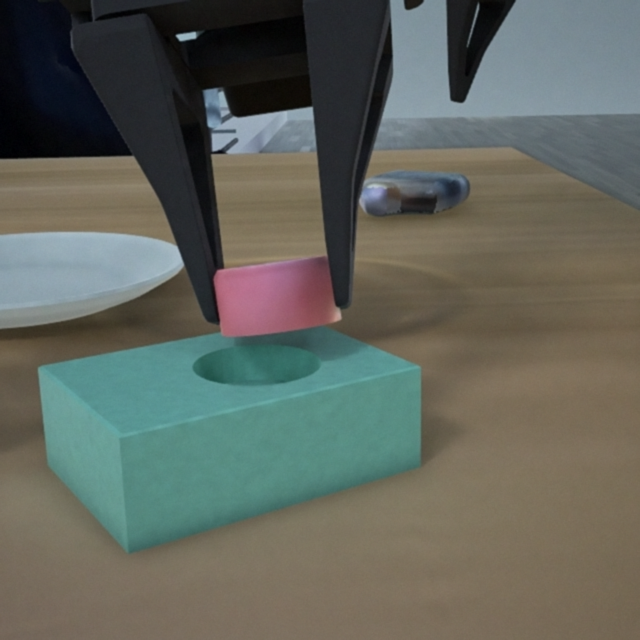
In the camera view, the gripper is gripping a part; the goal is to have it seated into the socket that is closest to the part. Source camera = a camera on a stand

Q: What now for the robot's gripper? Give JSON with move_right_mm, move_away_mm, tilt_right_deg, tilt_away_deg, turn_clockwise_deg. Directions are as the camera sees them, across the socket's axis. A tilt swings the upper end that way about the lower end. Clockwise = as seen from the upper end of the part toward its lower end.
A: {"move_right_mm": -6.8, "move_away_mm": -5.8, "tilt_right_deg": 6, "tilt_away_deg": -11, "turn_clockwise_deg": 0}
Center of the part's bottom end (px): (281, 326)
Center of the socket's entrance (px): (257, 363)
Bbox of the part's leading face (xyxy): [222, 317, 341, 336]
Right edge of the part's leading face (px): (342, 318)
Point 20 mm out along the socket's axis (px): (254, 289)
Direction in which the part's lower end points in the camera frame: [0.14, 0.99, 0.08]
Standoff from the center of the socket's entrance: 8.2 mm
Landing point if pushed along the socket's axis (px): (282, 356)
